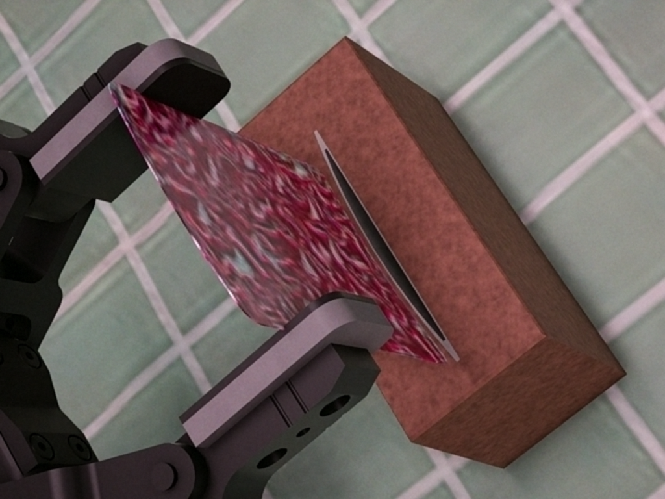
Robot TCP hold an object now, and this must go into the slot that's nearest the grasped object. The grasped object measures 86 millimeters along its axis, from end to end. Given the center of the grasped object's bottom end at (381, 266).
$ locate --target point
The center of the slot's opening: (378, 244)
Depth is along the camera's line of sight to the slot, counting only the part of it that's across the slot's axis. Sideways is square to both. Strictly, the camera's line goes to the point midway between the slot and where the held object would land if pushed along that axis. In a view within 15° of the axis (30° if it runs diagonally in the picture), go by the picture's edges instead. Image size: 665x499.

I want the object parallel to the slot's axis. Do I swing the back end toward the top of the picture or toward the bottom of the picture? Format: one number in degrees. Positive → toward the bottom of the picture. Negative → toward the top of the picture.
-3
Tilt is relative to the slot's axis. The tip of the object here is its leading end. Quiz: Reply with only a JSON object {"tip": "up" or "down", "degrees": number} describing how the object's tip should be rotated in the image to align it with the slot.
{"tip": "down", "degrees": 3}
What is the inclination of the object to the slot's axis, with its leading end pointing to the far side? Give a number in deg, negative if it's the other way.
5
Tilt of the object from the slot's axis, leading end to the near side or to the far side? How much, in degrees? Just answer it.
Far side, 5°
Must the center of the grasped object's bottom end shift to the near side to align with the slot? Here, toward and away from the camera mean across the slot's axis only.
No
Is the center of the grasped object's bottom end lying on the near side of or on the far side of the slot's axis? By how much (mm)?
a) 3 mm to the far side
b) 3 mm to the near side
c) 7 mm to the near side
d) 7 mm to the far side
c
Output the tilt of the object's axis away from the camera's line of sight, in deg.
27°
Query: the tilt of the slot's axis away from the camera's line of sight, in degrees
32°
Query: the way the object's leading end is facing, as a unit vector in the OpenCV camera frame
[0.45, 0.15, 0.88]
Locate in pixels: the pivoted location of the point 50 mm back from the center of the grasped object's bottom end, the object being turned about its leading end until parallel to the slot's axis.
(260, 209)
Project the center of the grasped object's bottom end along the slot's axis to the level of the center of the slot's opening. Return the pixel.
(395, 272)
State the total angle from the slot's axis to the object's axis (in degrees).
6°
